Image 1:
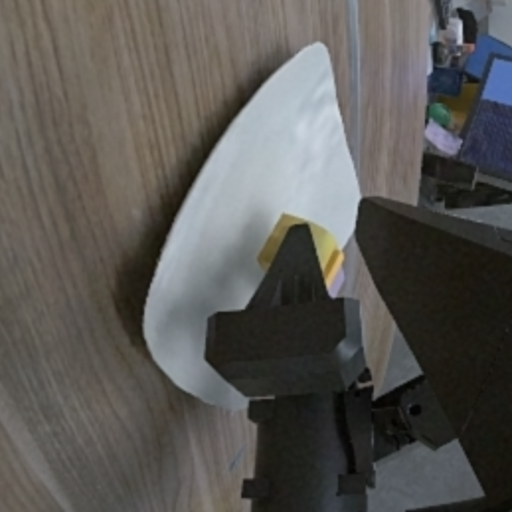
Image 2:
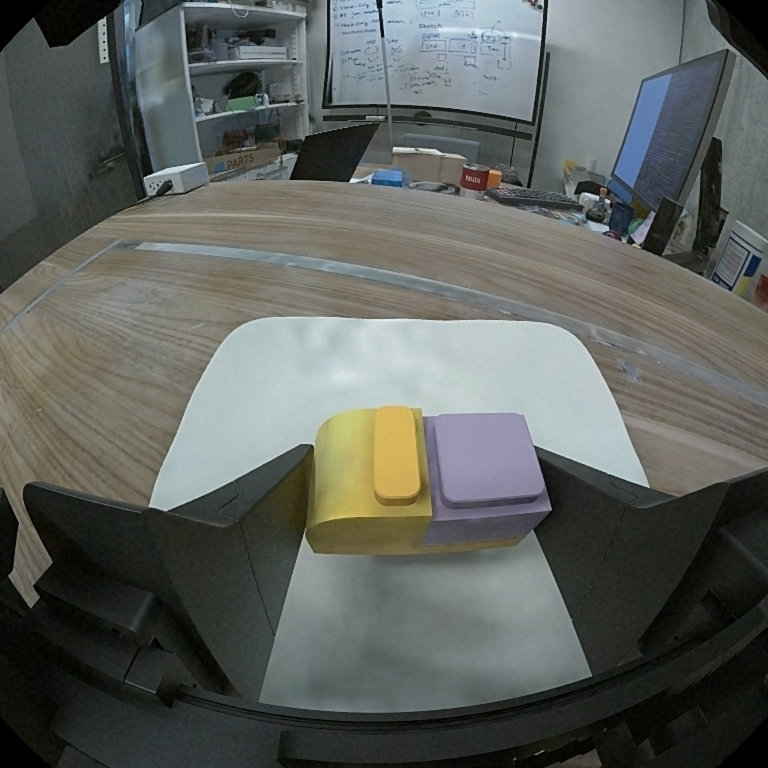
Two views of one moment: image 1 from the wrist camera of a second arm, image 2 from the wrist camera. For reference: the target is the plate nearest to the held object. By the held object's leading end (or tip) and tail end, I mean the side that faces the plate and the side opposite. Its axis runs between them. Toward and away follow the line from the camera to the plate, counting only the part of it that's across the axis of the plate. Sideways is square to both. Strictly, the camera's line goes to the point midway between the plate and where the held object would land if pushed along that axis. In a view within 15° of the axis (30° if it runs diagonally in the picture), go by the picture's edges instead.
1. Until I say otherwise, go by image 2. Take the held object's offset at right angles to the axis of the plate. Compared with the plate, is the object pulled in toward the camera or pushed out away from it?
Pulled in

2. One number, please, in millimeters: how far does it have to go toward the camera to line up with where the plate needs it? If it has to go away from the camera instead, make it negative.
-8.4 mm

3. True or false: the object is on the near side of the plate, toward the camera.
True
